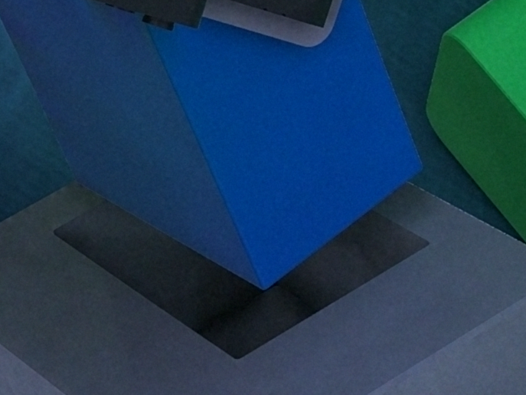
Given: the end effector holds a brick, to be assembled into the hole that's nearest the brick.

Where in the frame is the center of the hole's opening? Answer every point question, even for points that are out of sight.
(232, 237)
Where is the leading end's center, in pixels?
(243, 176)
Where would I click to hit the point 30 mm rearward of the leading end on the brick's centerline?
(188, 47)
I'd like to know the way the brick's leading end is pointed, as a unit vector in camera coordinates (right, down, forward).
[0.35, 0.78, 0.52]
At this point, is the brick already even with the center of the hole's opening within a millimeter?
no
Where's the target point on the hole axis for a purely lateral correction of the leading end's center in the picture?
(219, 192)
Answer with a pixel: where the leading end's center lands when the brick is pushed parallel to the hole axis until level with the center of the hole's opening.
(257, 220)
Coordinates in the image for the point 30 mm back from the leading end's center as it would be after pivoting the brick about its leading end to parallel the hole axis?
(201, 37)
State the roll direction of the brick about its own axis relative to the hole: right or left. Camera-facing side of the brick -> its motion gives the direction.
right
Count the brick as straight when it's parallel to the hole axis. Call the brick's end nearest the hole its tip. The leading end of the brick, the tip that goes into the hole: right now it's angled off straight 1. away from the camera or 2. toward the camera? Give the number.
1
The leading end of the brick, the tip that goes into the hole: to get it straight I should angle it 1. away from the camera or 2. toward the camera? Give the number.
2
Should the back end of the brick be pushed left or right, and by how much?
Right, 5°
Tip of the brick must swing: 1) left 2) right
1
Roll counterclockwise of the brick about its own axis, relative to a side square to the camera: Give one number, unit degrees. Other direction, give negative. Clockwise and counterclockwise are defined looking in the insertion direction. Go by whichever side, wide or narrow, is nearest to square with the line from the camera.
+24
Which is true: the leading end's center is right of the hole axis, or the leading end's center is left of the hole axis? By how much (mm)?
right, 5.2 mm
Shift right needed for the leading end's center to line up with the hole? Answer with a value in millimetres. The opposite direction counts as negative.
-5.2
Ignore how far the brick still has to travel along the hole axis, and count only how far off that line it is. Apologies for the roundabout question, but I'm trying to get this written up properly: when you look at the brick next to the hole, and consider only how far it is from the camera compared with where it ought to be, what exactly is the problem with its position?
It's too far from the camera
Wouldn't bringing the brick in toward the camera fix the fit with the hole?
Yes
